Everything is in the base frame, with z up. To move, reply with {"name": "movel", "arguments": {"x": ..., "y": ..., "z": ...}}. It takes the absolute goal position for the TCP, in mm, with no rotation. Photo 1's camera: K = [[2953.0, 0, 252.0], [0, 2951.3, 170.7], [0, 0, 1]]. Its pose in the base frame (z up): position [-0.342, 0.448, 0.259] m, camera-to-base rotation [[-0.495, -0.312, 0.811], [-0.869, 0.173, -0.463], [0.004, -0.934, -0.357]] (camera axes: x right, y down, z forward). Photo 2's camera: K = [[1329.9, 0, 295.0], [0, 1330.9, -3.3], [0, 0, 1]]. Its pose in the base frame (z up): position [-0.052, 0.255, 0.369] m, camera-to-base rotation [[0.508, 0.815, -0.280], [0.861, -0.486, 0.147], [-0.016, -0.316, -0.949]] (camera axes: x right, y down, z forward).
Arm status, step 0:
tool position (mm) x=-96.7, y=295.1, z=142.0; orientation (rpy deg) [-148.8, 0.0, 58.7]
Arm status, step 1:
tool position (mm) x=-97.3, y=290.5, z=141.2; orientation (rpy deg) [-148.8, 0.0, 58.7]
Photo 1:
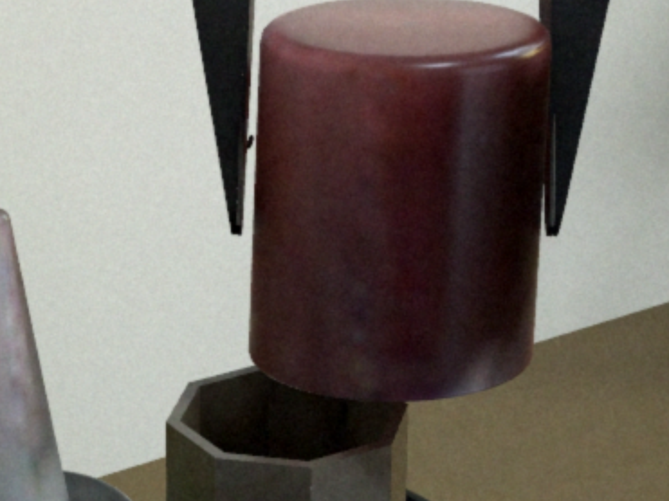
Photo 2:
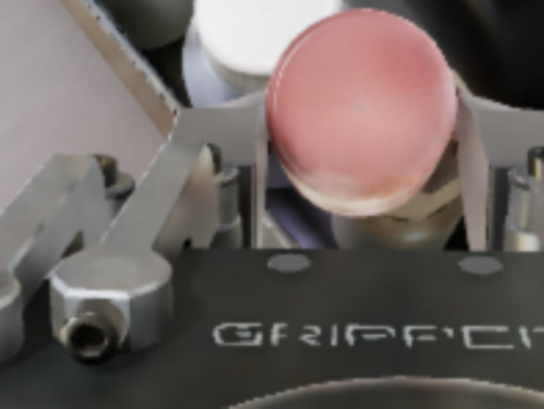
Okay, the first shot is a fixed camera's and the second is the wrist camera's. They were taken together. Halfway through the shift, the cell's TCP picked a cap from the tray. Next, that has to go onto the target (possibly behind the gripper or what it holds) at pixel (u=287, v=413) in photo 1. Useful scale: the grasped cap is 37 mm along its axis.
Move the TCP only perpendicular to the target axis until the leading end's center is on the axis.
{"name": "movel", "arguments": {"x": -93.9, "y": 301.4, "z": 141.2}}
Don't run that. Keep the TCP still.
{"name": "movel", "arguments": {"x": -97.3, "y": 290.5, "z": 141.2}}
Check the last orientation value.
[-148.8, 0.0, 58.7]
